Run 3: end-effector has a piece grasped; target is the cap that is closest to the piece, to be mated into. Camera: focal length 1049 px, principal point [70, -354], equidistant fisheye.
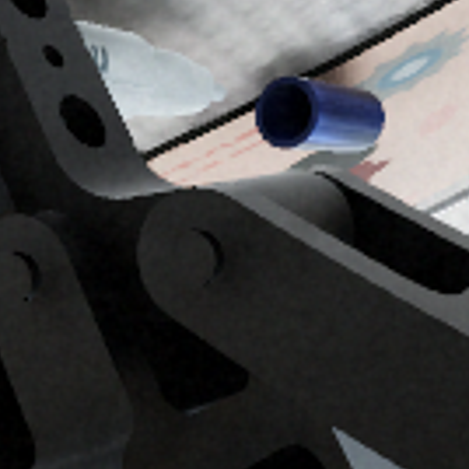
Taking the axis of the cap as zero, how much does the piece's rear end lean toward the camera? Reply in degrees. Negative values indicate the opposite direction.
1
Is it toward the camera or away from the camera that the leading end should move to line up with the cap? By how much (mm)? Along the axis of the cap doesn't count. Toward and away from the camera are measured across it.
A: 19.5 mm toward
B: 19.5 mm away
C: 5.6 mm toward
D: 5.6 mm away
D
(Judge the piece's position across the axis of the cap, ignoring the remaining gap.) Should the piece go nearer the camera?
No
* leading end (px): [218, 92]
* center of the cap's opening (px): [285, 112]
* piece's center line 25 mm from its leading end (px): [127, 77]
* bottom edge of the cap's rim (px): [281, 140]
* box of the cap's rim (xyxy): [260, 83, 311, 141]
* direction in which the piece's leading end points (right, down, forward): [0.66, 0.41, 0.63]
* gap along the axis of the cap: 32.2 mm
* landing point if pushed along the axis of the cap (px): [312, 105]
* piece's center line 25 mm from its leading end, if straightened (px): [126, 77]
